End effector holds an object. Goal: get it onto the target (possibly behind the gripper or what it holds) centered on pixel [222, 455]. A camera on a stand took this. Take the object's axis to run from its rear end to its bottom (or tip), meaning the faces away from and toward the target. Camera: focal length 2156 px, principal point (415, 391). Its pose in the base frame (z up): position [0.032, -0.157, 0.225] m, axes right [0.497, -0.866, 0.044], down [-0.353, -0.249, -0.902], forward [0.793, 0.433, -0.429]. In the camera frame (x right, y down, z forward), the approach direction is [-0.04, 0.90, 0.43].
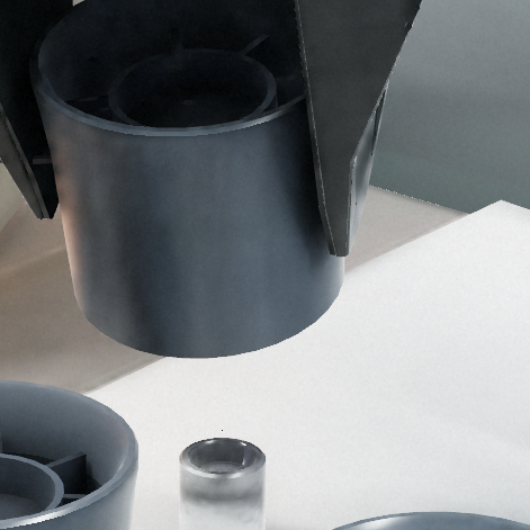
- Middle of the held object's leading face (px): (209, 276)
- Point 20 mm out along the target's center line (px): (223, 367)
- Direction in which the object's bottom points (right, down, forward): [0.02, 0.78, 0.63]
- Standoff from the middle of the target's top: 42.9 mm
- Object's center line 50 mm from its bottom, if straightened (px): (210, 24)
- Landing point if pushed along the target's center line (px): (209, 472)
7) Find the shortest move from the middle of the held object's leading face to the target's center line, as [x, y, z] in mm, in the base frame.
[7.8, 2.0, 0.0]
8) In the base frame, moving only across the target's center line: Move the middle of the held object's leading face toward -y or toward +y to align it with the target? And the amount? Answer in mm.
+y, 2.0 mm
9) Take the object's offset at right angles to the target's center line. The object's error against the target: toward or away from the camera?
Toward
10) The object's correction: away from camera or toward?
Away from the camera.
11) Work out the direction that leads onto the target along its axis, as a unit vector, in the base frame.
[0.00, 0.00, -1.00]
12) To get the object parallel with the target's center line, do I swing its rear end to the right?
Yes
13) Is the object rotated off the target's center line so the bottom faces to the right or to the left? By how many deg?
Right, 5°
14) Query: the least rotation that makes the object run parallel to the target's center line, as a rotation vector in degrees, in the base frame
[-4, 13, 0]
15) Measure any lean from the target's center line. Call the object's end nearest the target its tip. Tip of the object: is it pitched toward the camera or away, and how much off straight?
Away, 13°
